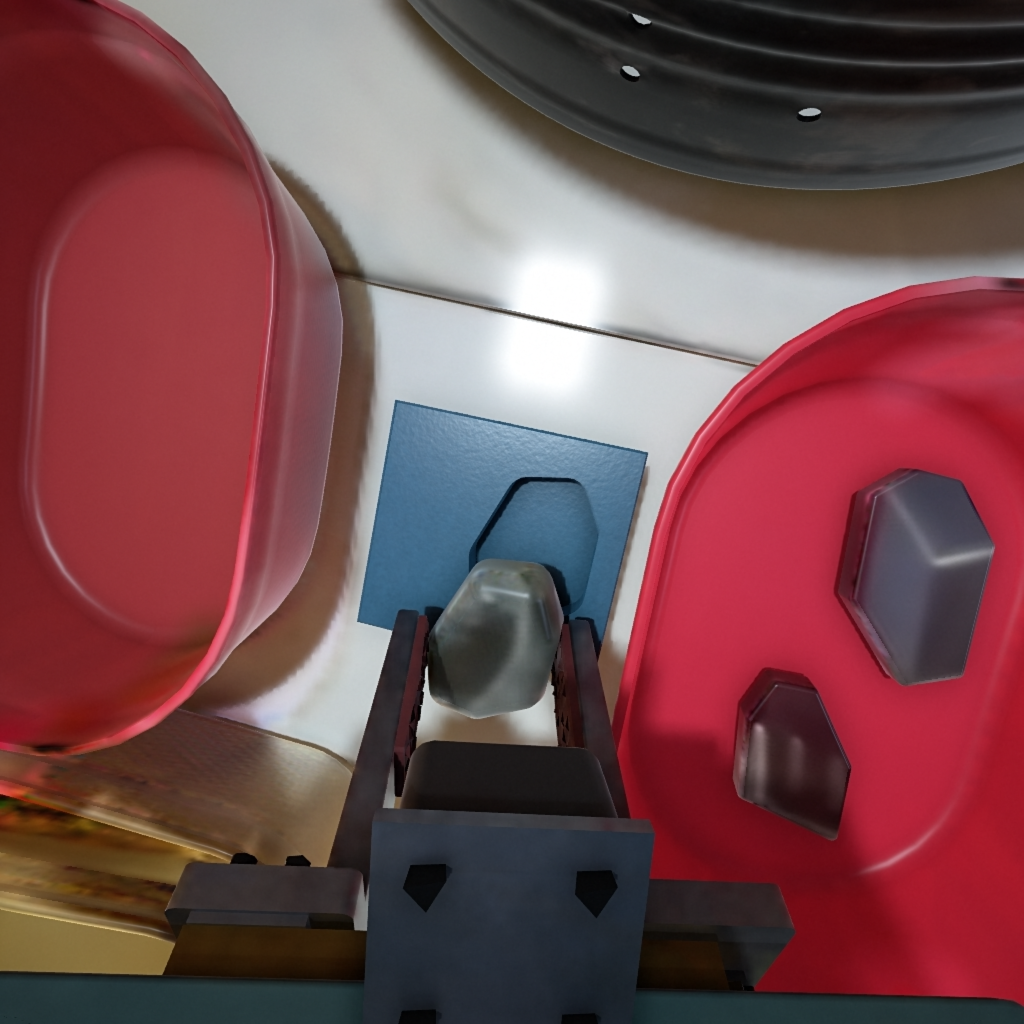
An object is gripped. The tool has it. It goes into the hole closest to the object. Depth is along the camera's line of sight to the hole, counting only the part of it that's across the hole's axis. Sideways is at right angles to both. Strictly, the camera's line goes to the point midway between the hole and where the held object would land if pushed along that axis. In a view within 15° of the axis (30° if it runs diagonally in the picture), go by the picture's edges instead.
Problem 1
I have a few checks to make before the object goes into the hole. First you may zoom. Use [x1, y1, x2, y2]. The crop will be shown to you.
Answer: [330, 410, 750, 830]
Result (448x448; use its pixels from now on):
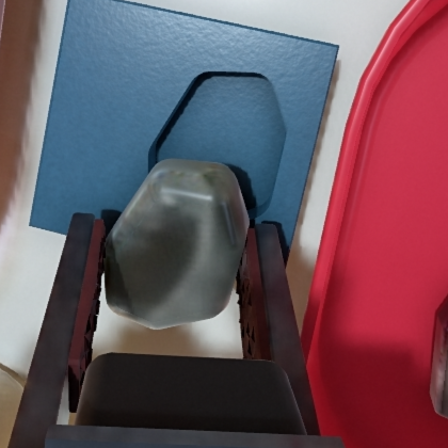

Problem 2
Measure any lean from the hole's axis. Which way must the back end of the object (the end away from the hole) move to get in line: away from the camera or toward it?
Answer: Toward it

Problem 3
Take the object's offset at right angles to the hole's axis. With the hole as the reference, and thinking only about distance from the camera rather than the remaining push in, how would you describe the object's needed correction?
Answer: Closer to the camera

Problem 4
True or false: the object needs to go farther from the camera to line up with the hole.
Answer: False

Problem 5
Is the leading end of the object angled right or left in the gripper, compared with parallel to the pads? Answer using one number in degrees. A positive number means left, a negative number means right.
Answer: -13

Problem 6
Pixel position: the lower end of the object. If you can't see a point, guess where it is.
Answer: [181, 225]

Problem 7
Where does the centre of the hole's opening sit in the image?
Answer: [214, 153]

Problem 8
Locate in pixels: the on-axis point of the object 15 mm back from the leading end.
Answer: [167, 257]

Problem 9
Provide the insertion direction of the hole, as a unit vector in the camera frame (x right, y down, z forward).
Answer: [0.14, -0.12, 0.98]

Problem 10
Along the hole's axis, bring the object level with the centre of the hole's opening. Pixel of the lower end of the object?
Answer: [184, 220]
